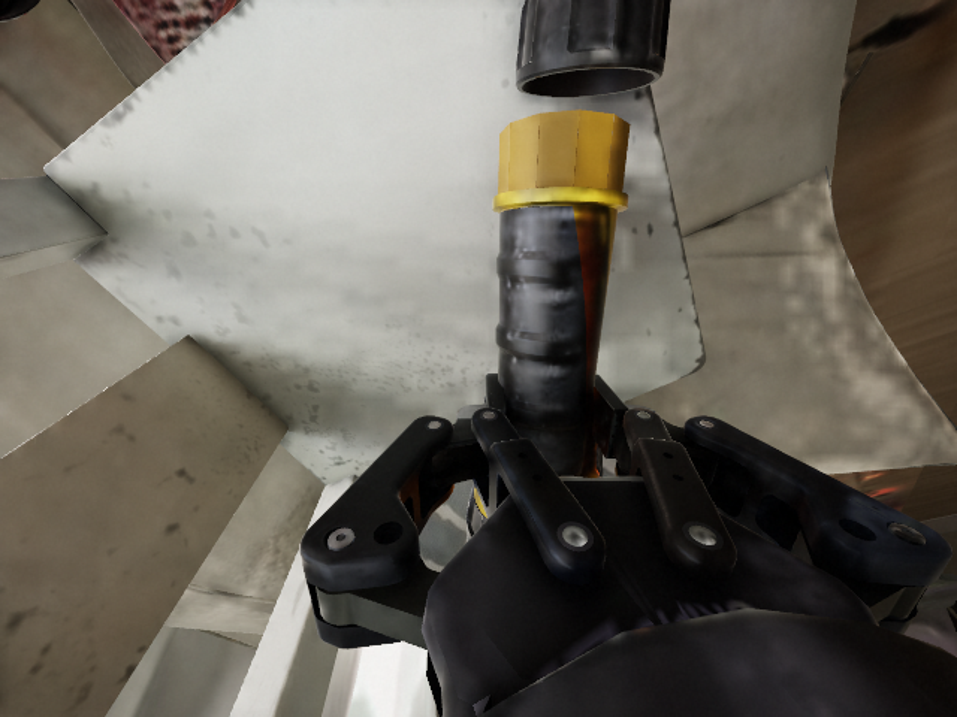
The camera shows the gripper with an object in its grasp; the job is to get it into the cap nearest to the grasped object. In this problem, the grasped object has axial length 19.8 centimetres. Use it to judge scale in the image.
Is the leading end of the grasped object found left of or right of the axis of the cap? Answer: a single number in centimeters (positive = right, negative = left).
-0.7
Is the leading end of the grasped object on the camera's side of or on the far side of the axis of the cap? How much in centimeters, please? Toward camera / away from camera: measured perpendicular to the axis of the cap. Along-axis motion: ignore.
Hard to tell from this view: probably between 1.9 cm to the camera's side and 0.8 cm to the camera's side. I'd look again from closer, or from another side.
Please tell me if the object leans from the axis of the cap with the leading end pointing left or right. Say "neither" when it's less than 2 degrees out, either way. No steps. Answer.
neither
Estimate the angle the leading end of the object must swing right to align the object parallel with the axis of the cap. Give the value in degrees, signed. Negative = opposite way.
1
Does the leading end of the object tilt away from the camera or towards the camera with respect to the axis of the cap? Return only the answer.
away
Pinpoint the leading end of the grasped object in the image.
(562, 134)
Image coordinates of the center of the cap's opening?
(585, 84)
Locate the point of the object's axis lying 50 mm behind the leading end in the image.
(552, 274)
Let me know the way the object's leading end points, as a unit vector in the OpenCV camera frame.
[0.01, -0.96, -0.28]
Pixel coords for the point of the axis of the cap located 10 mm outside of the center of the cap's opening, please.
(582, 116)
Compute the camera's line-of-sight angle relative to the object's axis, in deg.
74 degrees
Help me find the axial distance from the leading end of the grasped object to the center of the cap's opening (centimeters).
1.7 cm
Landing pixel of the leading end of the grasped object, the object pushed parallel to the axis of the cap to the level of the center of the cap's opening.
(567, 77)
